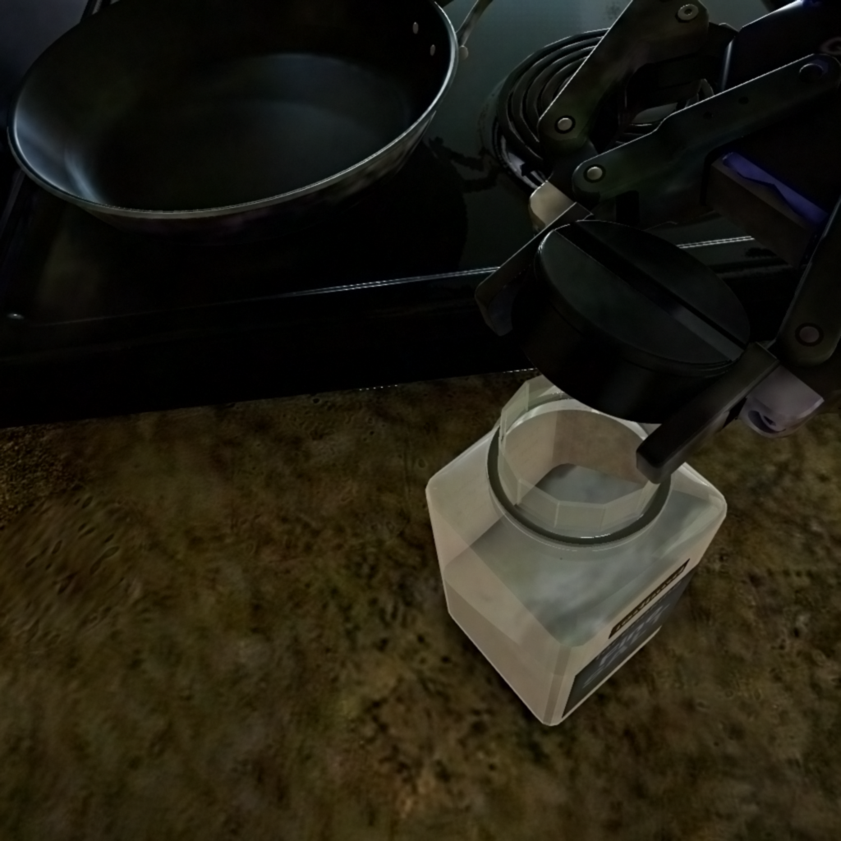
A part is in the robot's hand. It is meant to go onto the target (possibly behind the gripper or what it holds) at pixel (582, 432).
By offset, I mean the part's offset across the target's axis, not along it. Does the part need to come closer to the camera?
Yes.

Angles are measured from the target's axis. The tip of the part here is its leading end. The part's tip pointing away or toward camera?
toward

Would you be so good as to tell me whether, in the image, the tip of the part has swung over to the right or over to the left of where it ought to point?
It has swung 18° over to the left.

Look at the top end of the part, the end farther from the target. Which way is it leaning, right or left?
Right

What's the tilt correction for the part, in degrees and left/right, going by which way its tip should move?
18° right

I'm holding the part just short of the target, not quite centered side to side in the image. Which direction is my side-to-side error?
Rightward.

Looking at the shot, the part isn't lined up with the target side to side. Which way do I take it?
Left

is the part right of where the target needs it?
yes
